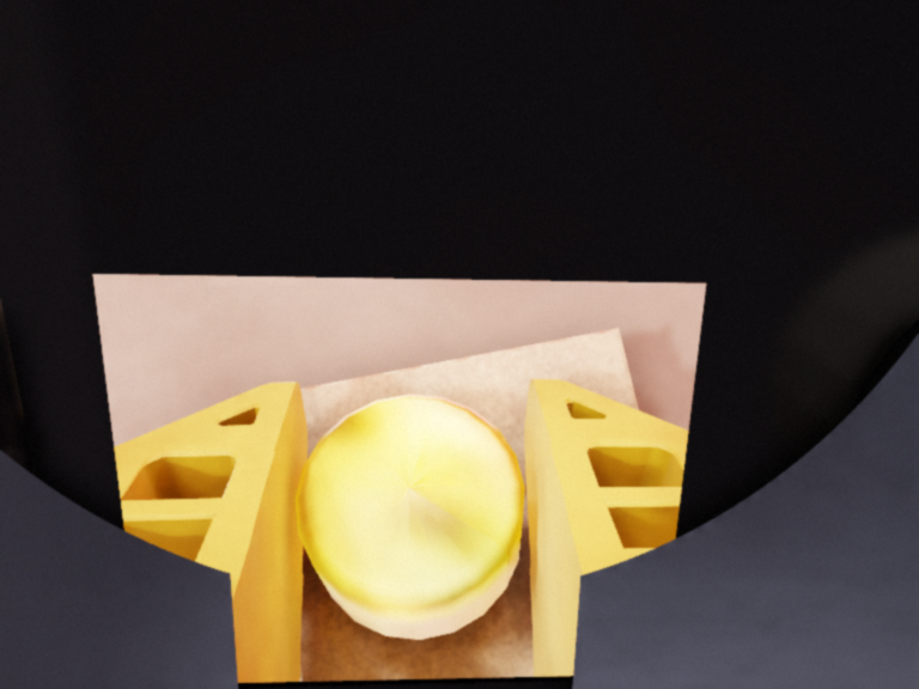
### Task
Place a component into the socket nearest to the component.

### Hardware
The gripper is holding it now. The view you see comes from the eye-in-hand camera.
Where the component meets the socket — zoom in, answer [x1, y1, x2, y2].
[190, 309, 570, 689]
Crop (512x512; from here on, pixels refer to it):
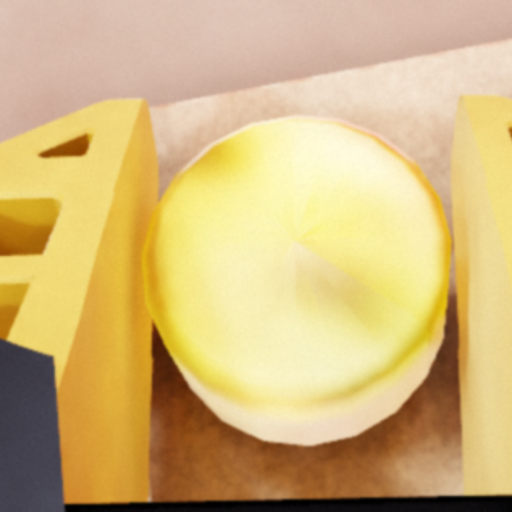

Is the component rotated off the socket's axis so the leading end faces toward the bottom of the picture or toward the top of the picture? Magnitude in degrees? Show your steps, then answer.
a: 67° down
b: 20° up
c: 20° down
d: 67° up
Leading end at (307, 301)
10 mm back along its center line: (300, 268)
If it were straight, that would be at (299, 303)
The difference has a component of 35.1 px toward the top of the picture
At about 9.92 px/mm, that's 35.1 / 9.92 = 3.5 mm
Its tail end leans asin(3.5 / 10) = 20° that way, so its leading end points toward the bottom of the picture
So: c

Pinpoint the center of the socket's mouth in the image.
(313, 299)

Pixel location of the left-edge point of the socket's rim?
(179, 299)

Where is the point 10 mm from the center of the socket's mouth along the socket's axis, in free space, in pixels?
(306, 300)

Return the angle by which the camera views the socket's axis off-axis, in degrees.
4°

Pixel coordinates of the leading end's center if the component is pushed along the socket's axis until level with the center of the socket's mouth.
(312, 300)

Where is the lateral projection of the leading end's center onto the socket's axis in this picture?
(308, 300)
